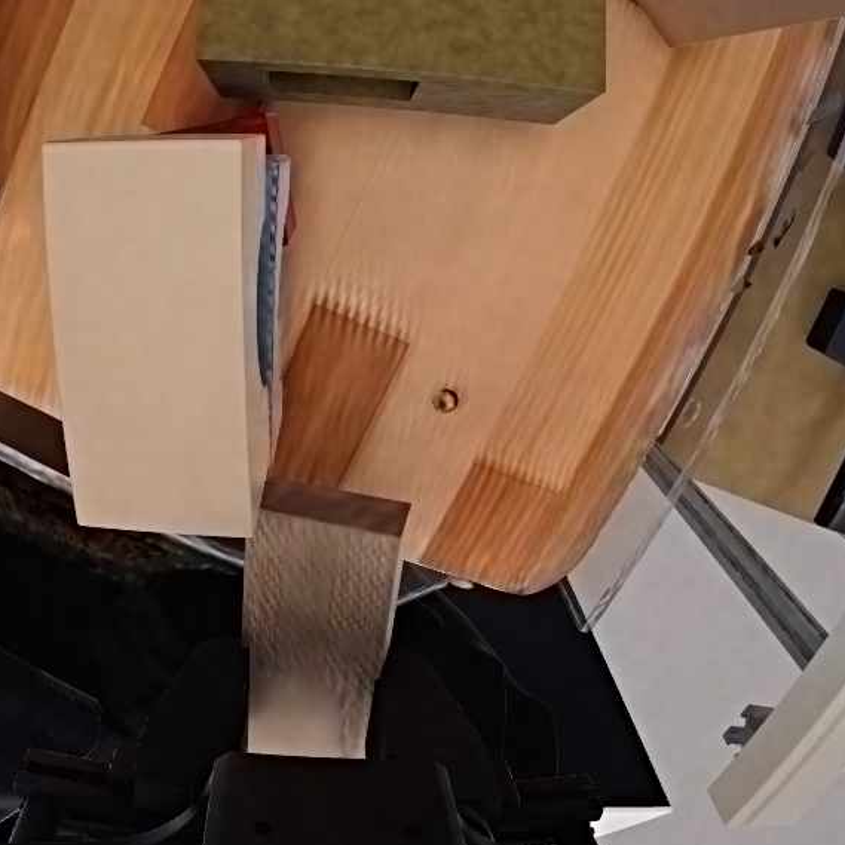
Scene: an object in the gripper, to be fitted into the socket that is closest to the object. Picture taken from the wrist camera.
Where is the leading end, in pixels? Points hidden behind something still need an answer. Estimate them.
(331, 504)
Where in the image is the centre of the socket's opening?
(339, 85)
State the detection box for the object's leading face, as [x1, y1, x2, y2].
[246, 474, 413, 538]
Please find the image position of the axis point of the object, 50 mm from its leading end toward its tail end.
(314, 692)
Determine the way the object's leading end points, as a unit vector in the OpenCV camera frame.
[0.10, -0.98, -0.19]
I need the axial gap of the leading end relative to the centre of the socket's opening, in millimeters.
82.0 mm
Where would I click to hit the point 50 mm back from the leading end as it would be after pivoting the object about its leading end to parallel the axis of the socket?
(319, 719)
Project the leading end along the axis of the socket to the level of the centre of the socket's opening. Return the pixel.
(362, 68)
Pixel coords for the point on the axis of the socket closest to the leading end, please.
(311, 481)
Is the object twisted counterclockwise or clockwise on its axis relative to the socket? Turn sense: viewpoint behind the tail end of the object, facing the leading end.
Counterclockwise
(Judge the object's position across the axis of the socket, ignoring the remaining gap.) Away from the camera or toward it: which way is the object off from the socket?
toward
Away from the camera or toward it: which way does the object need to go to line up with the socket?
away
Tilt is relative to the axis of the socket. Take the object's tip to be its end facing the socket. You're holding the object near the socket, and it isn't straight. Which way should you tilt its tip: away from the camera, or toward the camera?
away
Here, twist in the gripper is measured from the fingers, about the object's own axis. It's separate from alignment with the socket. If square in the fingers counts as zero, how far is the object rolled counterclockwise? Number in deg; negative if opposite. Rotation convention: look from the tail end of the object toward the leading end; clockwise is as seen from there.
16
